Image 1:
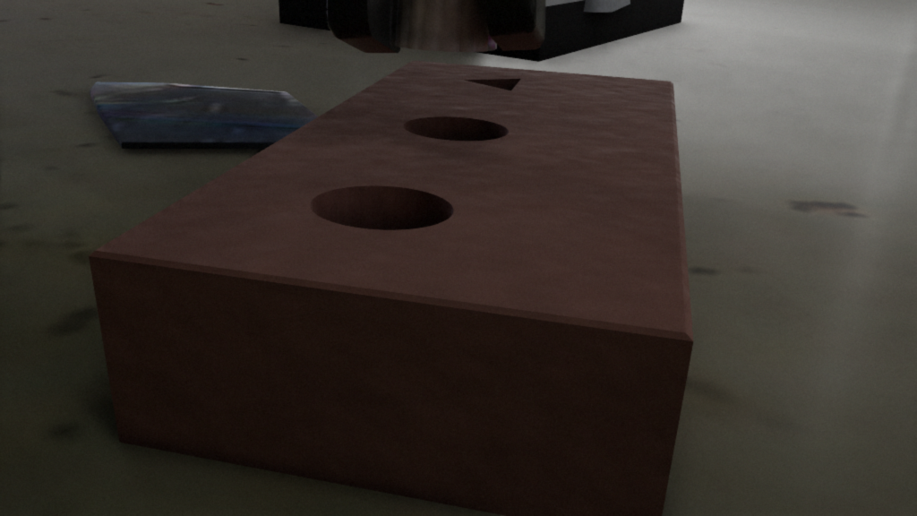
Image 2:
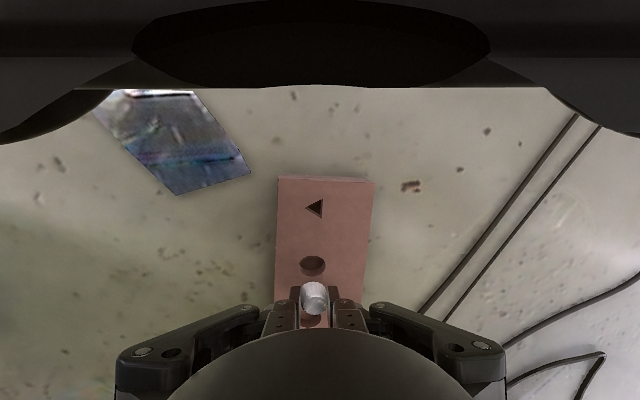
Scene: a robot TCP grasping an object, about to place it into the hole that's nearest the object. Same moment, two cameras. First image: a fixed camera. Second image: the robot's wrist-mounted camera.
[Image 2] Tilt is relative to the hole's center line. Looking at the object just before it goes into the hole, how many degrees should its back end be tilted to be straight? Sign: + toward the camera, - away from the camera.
-2°

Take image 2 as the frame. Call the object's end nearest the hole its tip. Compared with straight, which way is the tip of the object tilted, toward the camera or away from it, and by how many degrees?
Away from the camera, 2°

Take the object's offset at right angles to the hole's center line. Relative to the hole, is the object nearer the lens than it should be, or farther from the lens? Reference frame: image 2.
Farther

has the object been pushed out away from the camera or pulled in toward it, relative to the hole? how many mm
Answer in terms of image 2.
pushed out away from the camera, 10 mm

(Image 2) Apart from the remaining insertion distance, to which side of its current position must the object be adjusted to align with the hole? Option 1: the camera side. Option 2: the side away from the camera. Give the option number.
1

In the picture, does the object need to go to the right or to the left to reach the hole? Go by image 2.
It needs to go to the right.

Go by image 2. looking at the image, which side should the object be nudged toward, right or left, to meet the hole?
right

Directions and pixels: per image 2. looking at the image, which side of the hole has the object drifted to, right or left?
left
